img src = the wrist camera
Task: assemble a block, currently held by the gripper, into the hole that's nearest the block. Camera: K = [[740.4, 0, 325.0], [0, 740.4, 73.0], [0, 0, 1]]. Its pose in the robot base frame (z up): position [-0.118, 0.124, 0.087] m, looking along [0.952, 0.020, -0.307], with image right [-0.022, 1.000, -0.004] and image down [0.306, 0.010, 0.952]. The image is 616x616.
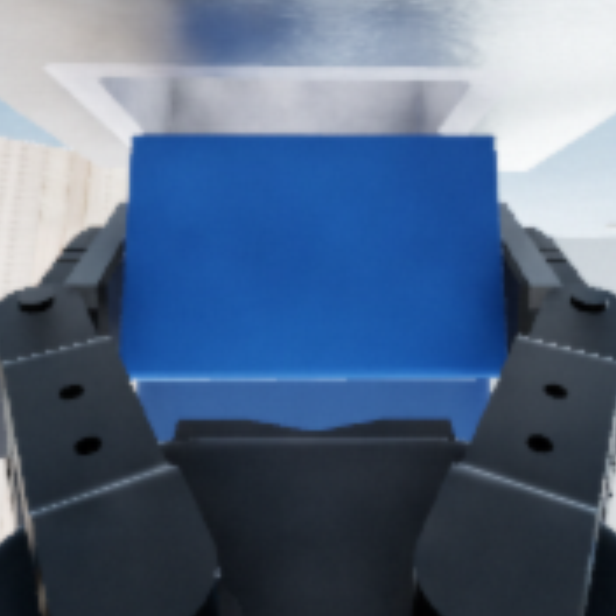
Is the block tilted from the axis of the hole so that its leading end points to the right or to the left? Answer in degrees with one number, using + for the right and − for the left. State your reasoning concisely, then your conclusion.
Leading end at (313, 154)
50 mm back along its center line: (313, 408)
If it were straight, that would be at (311, 412)
The difference has a component of 2.4 px to the right
At about 5.15 px/mm, that's 2.4 / 5.15 = 0.5 mm
Its tail end leans asin(0.5 / 50) = 1° that way, so its leading end points to the left
Answer: -1
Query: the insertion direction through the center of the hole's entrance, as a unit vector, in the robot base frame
[0.00, 0.00, -1.00]
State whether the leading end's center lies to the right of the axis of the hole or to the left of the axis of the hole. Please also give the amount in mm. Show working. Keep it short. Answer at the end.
Leading end at (313, 154), hole at (289, 124)
Gap along the axis ≈ 5.5 mm
Pushed straight in, it lands at (313, 129)
Its miss has a component of 24.1 px to the right
Scale that way ≈ 4.73 px/mm
Offset = 24.1 / 4.73 = 5.1 mm
Answer: 5.1 mm right
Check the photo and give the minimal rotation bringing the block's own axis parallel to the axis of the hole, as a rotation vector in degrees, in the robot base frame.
[0, -5, 0]
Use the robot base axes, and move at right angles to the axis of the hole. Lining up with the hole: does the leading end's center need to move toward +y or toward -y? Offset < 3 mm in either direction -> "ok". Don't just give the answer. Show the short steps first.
Move to the right ≈ -5.1 mm, along [0.01, 1.00, 0.00]
Move away from the viewer ≈ -3.7 mm, along [1.00, -0.01, 0.00]
y: -5.1 × 1.0 + -3.7 × -0.01 = -5.1 mm
Answer: -y
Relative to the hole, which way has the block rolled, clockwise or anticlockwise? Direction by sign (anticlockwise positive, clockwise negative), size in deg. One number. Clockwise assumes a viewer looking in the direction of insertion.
0
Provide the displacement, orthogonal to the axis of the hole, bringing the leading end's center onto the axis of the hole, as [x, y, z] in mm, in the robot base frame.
[-3.7, -5.0, 0.0]
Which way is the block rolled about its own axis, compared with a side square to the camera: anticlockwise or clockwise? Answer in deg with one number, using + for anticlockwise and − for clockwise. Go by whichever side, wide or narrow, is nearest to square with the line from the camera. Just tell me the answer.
0
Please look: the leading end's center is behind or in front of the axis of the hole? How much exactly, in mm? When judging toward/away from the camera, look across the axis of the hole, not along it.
Unclear from this view: probably between 0.0 mm and 14.0 mm behind. I'd look again from closer, or from another side.
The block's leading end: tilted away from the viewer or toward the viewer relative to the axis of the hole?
toward
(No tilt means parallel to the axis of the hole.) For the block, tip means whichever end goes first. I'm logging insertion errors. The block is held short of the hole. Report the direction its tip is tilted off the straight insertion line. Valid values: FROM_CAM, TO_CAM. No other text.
TO_CAM
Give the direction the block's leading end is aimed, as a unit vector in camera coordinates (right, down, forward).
[0.00, -0.98, 0.22]
